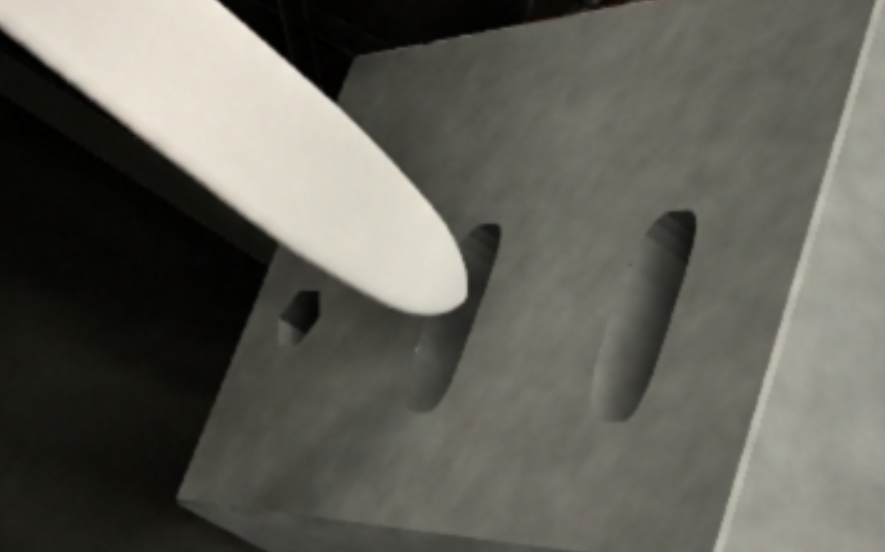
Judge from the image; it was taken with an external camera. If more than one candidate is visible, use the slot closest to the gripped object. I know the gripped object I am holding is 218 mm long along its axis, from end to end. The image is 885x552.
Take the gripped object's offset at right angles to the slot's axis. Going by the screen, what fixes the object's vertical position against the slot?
Bring it lower
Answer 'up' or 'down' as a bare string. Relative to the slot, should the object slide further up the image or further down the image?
down
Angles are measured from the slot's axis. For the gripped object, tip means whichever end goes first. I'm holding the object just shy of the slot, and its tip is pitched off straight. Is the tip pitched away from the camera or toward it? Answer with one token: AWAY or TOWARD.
TOWARD
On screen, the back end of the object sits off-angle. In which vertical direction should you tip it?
Down
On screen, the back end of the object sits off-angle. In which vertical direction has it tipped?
Up
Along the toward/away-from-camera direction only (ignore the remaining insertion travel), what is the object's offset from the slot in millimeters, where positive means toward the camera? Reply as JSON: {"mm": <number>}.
{"mm": 3.6}
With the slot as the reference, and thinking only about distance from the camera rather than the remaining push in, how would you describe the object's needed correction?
Further from the camera
